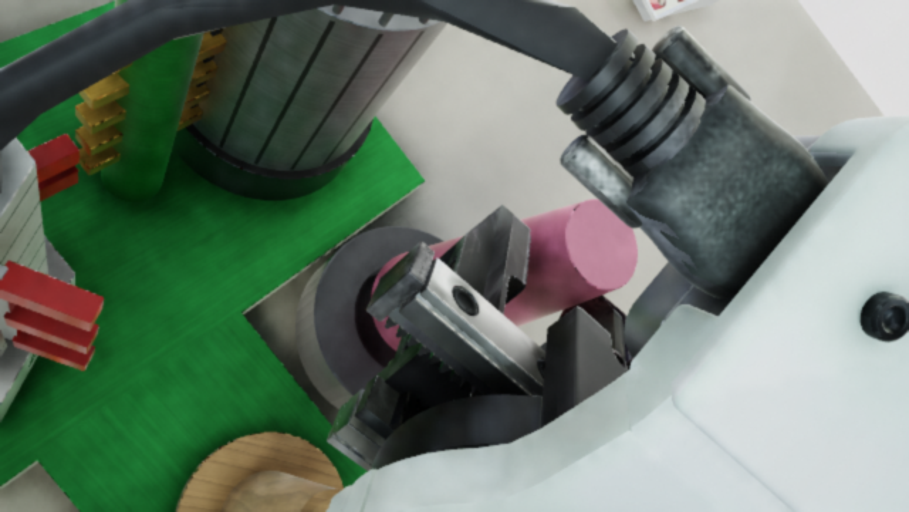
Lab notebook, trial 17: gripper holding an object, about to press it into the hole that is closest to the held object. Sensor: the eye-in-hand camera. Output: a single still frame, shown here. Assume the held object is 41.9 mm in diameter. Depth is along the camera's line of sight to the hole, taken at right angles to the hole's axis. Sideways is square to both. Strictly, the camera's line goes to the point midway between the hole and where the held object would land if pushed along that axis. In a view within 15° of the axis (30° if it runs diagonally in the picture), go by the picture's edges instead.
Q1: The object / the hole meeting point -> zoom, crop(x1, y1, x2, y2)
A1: crop(230, 52, 690, 512)
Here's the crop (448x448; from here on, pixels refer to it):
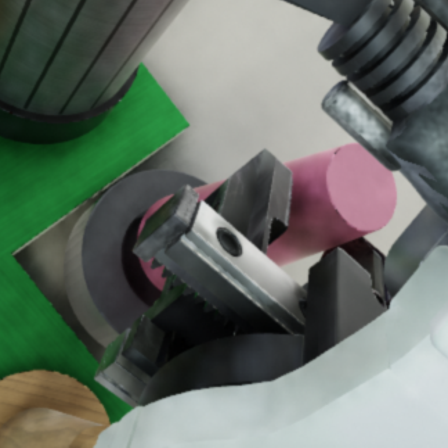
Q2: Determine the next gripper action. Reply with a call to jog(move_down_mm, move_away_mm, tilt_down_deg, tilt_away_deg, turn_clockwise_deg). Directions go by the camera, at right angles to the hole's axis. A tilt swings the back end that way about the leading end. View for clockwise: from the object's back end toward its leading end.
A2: jog(2.1, -3.9, -5, 1, 0)
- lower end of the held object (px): (186, 246)
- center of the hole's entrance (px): (174, 258)
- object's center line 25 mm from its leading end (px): (217, 235)
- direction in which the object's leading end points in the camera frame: [-0.49, 0.21, 0.85]
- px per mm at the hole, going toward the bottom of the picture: 2.5
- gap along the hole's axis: 6.1 mm
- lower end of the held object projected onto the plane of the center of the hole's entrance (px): (179, 249)
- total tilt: 5°
